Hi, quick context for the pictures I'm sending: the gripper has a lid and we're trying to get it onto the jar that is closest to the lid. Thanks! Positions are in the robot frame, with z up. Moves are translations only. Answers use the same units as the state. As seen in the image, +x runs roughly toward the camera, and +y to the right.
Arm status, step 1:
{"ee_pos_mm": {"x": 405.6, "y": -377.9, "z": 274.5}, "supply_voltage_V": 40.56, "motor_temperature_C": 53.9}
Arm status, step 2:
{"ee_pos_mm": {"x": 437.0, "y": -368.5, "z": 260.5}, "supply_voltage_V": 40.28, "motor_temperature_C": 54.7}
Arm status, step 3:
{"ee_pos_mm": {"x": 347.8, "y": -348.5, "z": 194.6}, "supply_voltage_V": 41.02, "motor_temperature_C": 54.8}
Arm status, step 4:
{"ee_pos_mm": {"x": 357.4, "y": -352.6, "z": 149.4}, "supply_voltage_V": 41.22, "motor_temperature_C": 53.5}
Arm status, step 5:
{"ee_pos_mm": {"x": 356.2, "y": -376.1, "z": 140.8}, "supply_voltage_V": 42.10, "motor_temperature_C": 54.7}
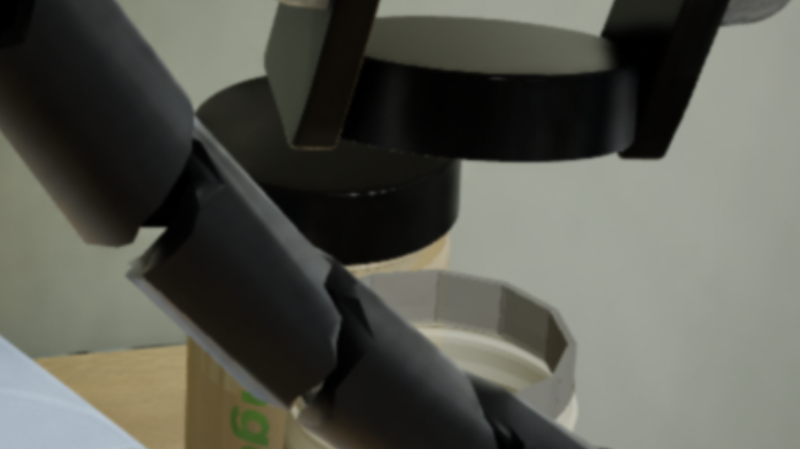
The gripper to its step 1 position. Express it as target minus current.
{"x": 49.4, "y": -1.8, "z": 133.7}
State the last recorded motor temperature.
54.7 C
